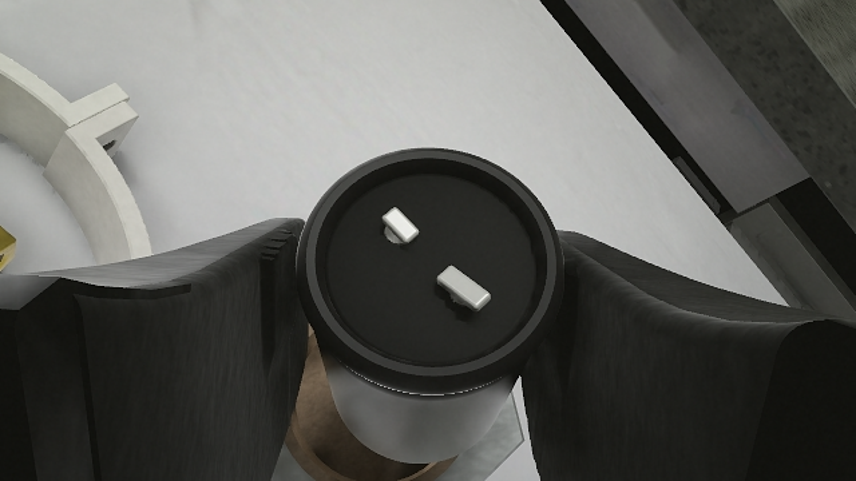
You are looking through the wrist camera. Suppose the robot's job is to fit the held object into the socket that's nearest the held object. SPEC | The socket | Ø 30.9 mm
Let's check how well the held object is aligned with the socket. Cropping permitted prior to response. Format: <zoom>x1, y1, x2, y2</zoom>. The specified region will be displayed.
<zoom>190, 81, 590, 481</zoom>
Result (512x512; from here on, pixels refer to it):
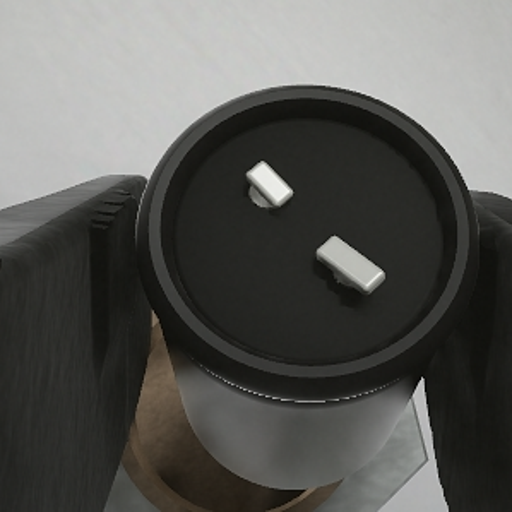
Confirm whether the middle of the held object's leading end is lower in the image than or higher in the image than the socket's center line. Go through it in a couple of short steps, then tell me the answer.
Leading end at (293, 378), socket at (239, 399)
Gap along the axis ≈ 9.8 mm
Pushed straight in, it lands at (290, 384)
Its miss has a component of 14.9 px toward the top of the picture
Scale that way ≈ 7.53 px/mm
Offset = 14.9 / 7.53 = 2.0 mm
So: Higher
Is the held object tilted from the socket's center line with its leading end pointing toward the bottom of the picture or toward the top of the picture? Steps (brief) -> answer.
Leading end at (293, 378)
30 mm back along its center line: (302, 287)
If it were straight, that would be at (302, 351)
The difference has a component of 64.5 px toward the top of the picture
At about 10.53 px/mm, that's 64.5 / 10.53 = 6.1 mm
Its tail end leans asin(6.1 / 30) = 12° that way, so its leading end points toward the bottom of the picture
So: Down
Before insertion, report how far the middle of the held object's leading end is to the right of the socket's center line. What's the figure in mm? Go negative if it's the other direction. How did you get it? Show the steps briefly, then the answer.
Leading end at (293, 378), socket at (239, 399)
Gap along the axis ≈ 9.8 mm
Pushed straight in, it lands at (290, 384)
Its miss has a component of 51.4 px right
Scale that way ≈ 7.4 px/mm
Offset = 51.4 / 7.4 = 6.9 mm
So: 6.9
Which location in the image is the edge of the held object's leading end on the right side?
(402, 378)
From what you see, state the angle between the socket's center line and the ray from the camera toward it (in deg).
4 degrees
